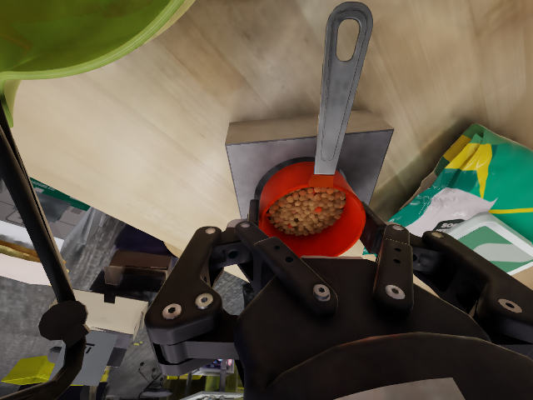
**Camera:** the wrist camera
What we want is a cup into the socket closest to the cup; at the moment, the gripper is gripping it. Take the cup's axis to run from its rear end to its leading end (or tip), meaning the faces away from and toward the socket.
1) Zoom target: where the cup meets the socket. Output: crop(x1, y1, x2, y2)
crop(190, 70, 380, 260)
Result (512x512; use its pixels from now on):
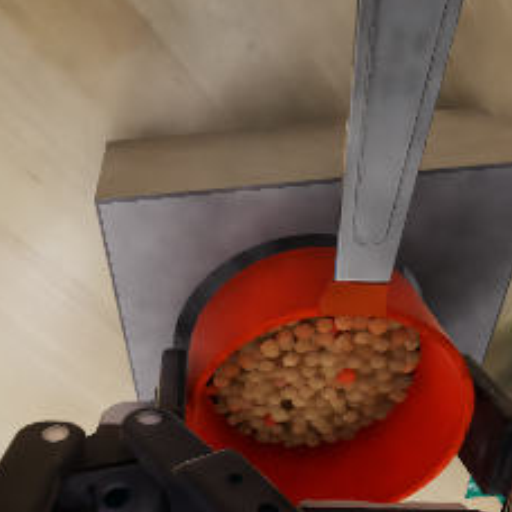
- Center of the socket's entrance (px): (298, 345)
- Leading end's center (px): (307, 354)
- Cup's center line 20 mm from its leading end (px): (318, 396)
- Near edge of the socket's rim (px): (268, 240)
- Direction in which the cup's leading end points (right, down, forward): [-0.01, -0.57, 0.82]
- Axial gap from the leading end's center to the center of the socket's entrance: 6.2 mm
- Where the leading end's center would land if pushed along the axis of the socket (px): (303, 341)
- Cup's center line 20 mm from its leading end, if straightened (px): (320, 402)
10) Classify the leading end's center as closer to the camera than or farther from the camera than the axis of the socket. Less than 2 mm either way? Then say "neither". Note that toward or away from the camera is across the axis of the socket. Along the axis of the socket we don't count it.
neither
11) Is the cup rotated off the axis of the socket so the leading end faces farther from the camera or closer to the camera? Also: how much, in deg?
7° farther
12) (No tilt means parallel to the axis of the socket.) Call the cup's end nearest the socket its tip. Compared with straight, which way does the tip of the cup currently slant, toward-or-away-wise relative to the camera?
Away from the camera
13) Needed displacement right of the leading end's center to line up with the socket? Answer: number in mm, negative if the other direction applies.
-1.8
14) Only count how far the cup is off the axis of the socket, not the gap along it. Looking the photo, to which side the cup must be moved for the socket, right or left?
Left
